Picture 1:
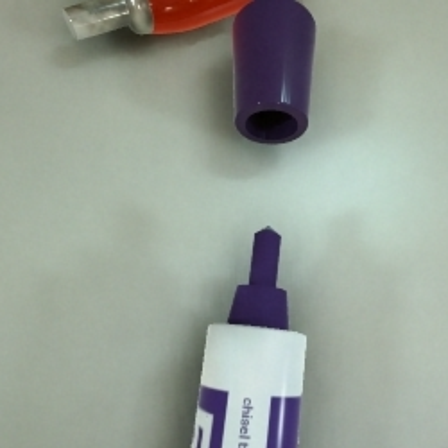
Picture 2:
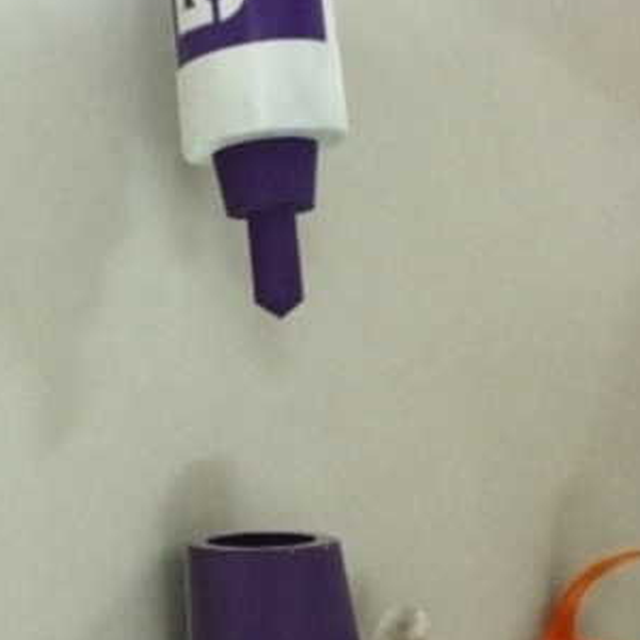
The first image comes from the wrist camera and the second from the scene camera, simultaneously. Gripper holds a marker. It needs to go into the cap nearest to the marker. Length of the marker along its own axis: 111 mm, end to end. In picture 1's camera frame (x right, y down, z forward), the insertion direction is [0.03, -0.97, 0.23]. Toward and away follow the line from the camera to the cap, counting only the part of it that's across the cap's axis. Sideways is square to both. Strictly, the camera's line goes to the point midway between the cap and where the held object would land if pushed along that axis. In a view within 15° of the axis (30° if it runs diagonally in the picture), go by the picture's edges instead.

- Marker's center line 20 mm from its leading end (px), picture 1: (256, 335)
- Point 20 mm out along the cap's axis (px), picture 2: (238, 356)
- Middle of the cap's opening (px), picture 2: (260, 539)
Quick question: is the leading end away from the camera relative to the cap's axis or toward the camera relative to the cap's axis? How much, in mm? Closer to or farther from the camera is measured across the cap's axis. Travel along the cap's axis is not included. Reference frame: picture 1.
Toward, 4.9 mm
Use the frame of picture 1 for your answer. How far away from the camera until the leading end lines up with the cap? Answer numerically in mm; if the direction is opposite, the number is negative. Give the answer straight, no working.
4.9
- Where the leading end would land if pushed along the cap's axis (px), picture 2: (308, 540)
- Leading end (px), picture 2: (281, 319)
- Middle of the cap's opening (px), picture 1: (271, 126)
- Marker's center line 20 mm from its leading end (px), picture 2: (263, 141)
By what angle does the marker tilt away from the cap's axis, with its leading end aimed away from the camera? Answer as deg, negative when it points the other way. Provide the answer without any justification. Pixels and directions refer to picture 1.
1
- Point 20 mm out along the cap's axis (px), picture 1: (268, 215)
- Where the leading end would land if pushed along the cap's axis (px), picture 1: (272, 112)
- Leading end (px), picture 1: (268, 225)
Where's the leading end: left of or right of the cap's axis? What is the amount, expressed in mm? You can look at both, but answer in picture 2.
Right, 4.8 mm
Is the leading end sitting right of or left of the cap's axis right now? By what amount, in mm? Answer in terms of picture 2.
Right, 4.8 mm
